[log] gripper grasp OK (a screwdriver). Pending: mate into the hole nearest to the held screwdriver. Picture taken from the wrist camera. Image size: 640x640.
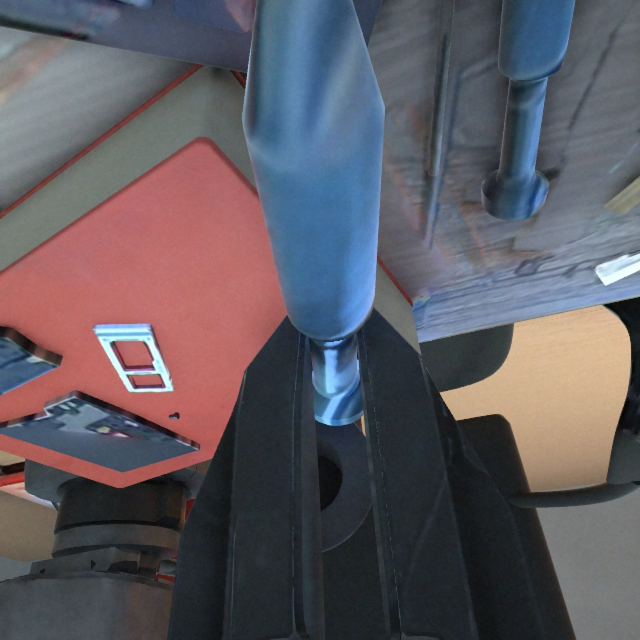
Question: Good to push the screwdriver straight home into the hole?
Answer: No. Swing the screwdriver's rear end 6 deg toward the bottom of the picture, pivoting on its leading end. Shift the screwdriver 0.85 cm left and 1.77 cm toward the bottom of the picture. Then push it straight in.
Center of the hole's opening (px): (302, 473)
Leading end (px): (336, 389)
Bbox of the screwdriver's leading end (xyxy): [298, 355, 374, 426]
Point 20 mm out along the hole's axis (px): (293, 462)
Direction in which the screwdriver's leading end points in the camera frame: [0.05, 0.49, 0.87]
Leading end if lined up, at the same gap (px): (298, 469)
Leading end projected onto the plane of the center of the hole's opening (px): (337, 398)
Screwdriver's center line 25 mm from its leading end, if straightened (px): (332, 353)
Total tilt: 6 deg
